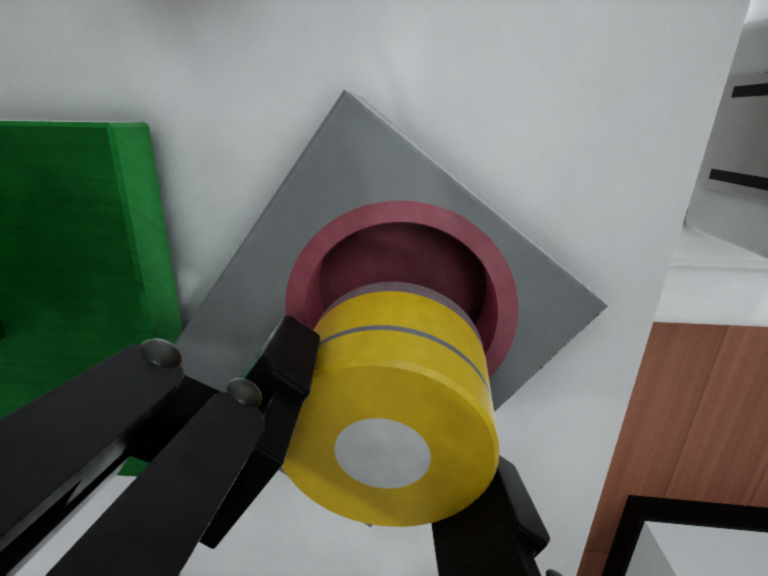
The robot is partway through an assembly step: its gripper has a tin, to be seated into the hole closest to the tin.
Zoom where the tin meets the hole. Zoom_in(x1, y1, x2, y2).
zoom_in(200, 100, 660, 560)
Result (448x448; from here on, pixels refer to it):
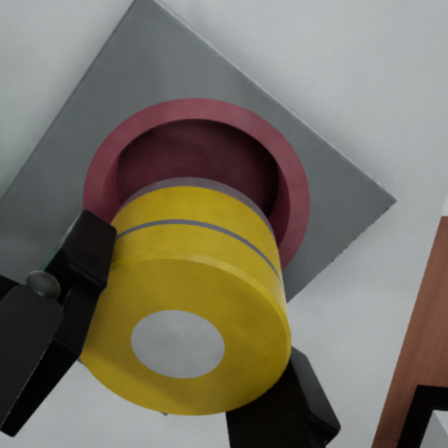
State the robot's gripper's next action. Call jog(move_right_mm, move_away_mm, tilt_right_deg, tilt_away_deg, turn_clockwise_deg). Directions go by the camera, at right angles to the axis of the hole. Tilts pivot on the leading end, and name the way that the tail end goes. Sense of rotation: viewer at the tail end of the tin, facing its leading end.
jog(0.2, -8.8, 3, -6, 0)
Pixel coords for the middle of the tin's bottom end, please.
[191, 251]
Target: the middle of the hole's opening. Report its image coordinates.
[194, 211]
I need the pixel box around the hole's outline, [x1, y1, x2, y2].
[101, 119, 289, 290]
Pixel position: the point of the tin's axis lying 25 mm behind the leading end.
[178, 336]
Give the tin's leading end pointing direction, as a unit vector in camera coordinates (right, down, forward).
[0.11, -0.45, 0.88]
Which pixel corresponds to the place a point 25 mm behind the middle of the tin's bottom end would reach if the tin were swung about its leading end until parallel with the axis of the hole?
[185, 324]
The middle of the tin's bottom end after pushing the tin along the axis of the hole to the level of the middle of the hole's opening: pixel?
[191, 246]
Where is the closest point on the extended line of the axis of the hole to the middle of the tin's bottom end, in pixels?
[194, 215]
